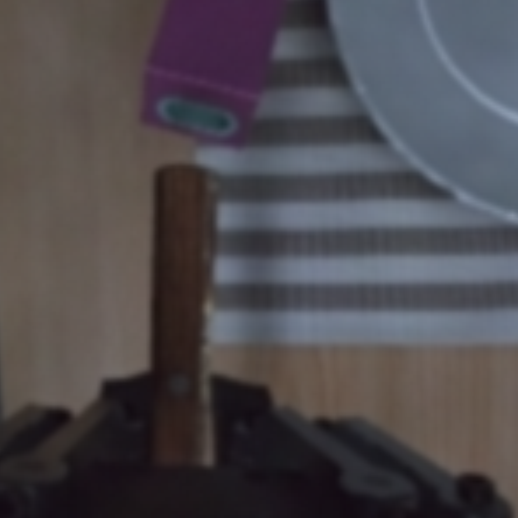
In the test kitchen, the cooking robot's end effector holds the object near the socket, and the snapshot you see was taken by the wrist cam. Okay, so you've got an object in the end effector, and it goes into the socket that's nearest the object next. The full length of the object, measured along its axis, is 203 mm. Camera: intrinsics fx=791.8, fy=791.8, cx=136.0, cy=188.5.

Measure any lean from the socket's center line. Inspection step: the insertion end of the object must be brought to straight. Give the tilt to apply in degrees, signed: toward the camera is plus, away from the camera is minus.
-14°
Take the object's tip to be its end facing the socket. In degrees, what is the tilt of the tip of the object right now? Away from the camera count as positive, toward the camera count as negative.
-14°
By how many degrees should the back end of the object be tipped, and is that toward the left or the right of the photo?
13°, toward the left.
